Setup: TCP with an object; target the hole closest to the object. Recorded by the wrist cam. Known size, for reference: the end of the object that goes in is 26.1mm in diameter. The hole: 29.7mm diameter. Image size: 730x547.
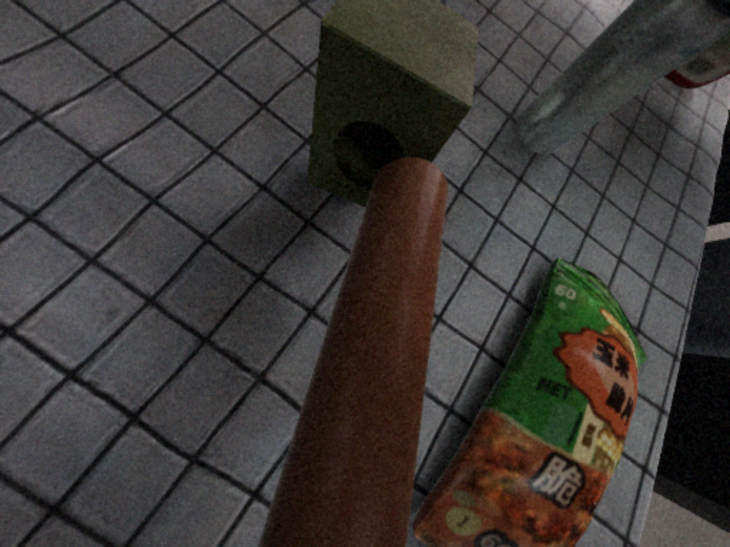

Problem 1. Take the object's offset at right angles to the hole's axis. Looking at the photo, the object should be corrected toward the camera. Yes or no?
No

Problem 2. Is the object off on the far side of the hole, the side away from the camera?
No

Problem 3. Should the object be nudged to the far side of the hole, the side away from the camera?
Yes

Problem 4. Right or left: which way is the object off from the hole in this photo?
It's off to the right.

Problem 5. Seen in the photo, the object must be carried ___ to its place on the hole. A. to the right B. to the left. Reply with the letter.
B

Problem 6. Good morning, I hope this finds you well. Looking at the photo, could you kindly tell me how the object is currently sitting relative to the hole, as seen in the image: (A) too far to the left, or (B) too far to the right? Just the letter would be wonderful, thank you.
B
